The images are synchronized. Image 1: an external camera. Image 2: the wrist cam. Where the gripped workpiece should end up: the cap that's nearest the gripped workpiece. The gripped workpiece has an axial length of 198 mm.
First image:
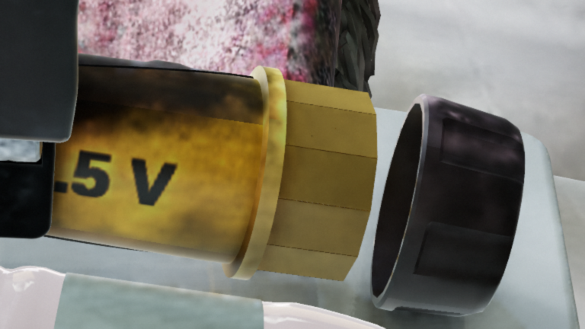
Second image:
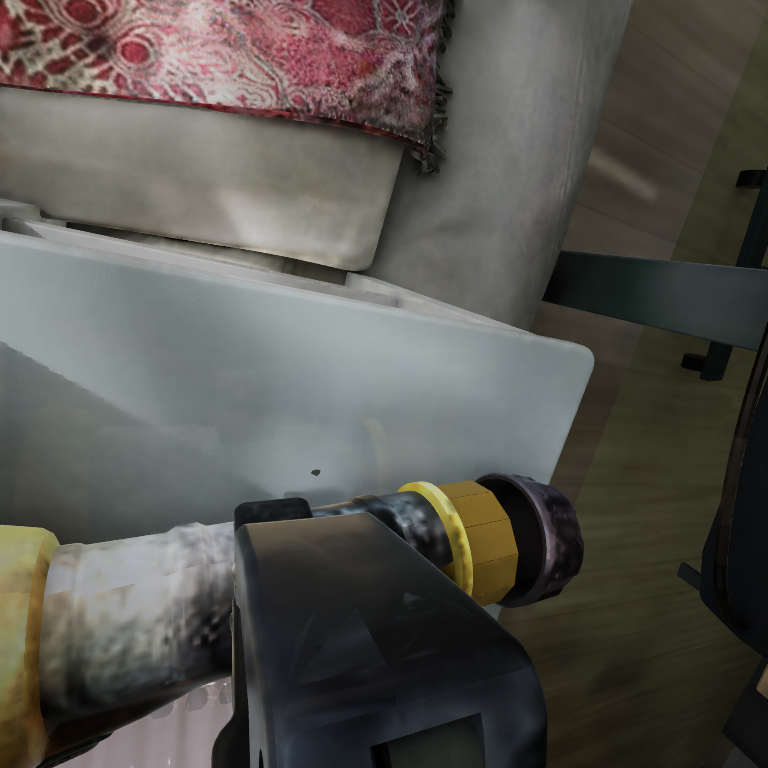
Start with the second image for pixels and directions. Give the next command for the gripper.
Swing the gripped workpiece's rear end 7° toward the top of the picture and 4° to the near side, pivoting on its leading end. Move the gripped workpiece 0.6 mm to the far side. Then slide it straight in.
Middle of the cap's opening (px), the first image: [396, 200]
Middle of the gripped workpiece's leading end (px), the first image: [349, 187]
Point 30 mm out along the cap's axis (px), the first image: [273, 173]
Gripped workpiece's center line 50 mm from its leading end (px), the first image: [141, 156]
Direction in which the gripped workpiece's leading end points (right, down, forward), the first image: [0.97, 0.14, 0.21]
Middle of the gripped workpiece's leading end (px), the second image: [475, 539]
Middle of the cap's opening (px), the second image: [496, 537]
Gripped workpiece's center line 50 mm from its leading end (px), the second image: [360, 565]
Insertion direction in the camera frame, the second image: [0.86, 0.12, 0.49]
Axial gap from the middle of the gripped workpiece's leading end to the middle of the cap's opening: 11.6 mm
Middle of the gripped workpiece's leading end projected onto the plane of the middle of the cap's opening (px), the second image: [497, 537]
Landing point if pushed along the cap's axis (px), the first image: [396, 197]
